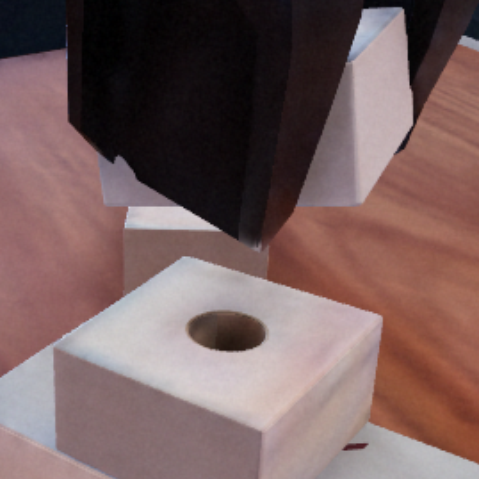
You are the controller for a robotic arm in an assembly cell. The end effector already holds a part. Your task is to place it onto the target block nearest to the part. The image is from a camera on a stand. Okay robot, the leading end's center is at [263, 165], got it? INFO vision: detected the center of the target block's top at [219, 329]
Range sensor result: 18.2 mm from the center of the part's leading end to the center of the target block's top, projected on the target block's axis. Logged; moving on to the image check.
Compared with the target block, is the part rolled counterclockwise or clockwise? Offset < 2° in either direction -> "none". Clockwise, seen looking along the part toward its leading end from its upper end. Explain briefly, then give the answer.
Across its leading end, its midline runs from [150, 167] to [390, 162]
Matched to the target block, that would run from [162, 160] to [382, 171]
So it's rolled about 12° counterclockwise
Answer: counterclockwise
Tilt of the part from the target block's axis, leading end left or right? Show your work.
Leading end at [263, 165]
10 mm back along its center line: [256, 84]
If it were straight, that would be at [269, 85]
The difference has a component of 13.1 px left
At about 8.77 px/mm, that's 13.1 / 8.77 = 1.5 mm
Its upper end leans asin(1.5 / 10) = 9° that way, so its leading end points right
Answer: right
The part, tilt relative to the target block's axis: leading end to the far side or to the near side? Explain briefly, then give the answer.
If it were straight, the part would be seen about 68° from end-on
It's seen about 73° from end-on
Its upper end leans 73 - 68 = 5° to the far side, so its leading end points to the near side
Answer: near side
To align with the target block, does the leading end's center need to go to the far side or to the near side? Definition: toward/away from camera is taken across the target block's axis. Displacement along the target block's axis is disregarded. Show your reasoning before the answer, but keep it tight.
Leading end at [263, 165], target block at [219, 329]
Gap along the axis ≈ 18.2 mm
Pushed straight on, it lands at [254, 296]
Its miss has a component of 36.0 px to the far side
Scale that way ≈ 3.92 px/mm
Offset = 36.0 / 3.92 = 9.2 mm
Answer: near side
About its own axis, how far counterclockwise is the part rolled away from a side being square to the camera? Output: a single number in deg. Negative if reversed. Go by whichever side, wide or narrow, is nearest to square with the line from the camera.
-18
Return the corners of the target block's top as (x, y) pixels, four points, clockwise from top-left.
[49, 344], [185, 253], [386, 314], [264, 431]
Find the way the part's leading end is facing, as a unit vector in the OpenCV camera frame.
[0.18, 0.92, 0.34]
